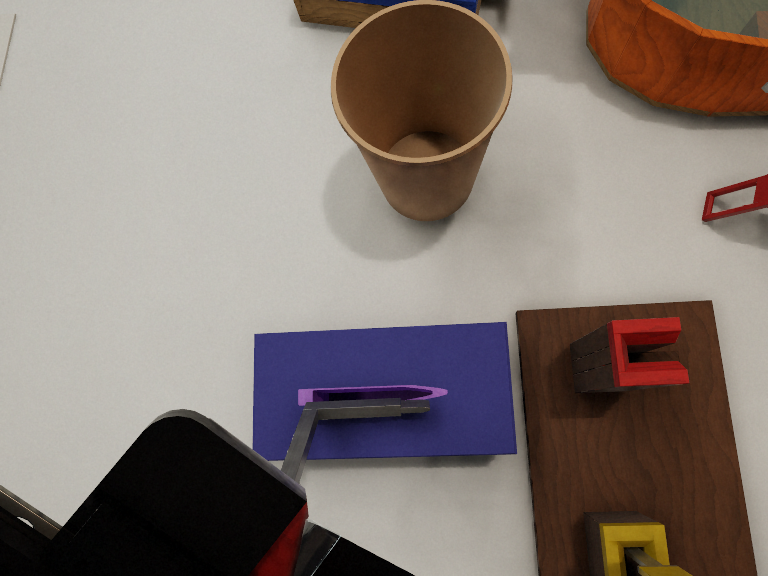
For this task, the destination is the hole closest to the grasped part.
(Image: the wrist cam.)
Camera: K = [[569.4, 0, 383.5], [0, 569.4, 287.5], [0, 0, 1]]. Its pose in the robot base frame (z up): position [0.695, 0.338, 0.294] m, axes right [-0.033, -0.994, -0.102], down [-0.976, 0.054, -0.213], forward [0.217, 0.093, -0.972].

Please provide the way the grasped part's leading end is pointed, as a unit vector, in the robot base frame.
[0.45, 0.04, -0.89]

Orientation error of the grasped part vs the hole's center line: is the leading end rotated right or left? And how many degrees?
3° left

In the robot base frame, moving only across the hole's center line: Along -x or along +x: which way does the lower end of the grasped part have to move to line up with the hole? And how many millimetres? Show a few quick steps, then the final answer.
Move right ≈ 0.9 mm, along [-0.03, -1.00, 0.00]
Move down in the image ≈ -4.2 mm, along [-1.00, 0.03, 0.00]
x: 0.9 × -0.03 + -4.2 × -1.0 = 4.2 mm
Answer: 4.2 mm +x

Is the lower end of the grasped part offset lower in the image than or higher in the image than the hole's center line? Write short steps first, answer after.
Leading end at (367, 404), hole at (371, 394)
Gap along the axis ≈ 7.2 mm
Pushed straight in, it lands at (369, 404)
Its miss has a component of 10.1 px down in the image
Scale that way ≈ 2.39 px/mm
Offset = 10.1 / 2.39 = 4.2 mm
Answer: lower

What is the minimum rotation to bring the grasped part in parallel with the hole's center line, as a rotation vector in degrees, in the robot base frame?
[-3, 27, 0]

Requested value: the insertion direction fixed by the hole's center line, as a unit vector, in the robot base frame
[0.00, 0.00, -1.00]

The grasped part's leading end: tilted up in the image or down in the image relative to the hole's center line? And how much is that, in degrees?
27° up

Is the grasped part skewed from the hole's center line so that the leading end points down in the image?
no
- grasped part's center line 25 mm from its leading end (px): (363, 434)
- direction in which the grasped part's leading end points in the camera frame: [0.03, -0.25, 0.97]
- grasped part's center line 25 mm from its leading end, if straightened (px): (358, 403)
